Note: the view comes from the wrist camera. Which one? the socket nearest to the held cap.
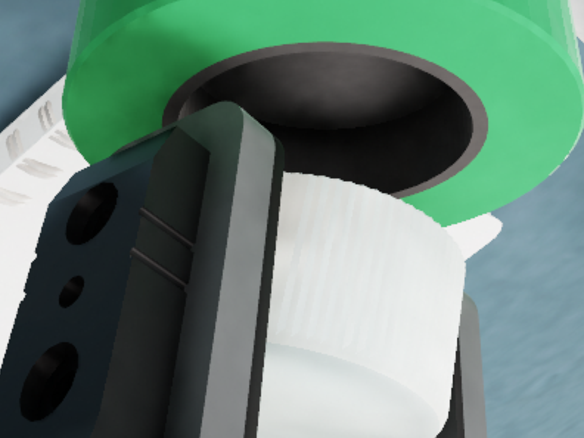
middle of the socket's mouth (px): (325, 134)
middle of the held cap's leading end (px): (320, 246)
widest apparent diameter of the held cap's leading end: 290 px
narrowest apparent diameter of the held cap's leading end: 130 px
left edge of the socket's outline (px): (177, 134)
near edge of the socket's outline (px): (326, 51)
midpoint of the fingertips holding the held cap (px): (293, 274)
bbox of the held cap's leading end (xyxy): [179, 170, 465, 310]
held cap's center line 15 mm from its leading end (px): (294, 378)
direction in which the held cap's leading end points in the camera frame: [0.17, -0.74, 0.65]
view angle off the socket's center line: 60°
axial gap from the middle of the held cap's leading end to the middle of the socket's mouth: 12 mm
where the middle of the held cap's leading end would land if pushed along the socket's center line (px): (321, 149)
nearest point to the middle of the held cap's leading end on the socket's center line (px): (324, 233)
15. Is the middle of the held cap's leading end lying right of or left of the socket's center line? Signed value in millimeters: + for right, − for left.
0
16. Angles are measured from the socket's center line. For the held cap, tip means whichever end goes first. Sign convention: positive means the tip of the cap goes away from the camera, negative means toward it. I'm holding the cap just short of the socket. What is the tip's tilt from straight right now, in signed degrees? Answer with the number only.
2
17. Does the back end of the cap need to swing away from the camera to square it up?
Yes
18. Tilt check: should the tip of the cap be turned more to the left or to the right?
left
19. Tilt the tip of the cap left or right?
Left
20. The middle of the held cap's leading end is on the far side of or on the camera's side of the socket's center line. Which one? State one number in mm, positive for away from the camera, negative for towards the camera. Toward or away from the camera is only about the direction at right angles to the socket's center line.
3
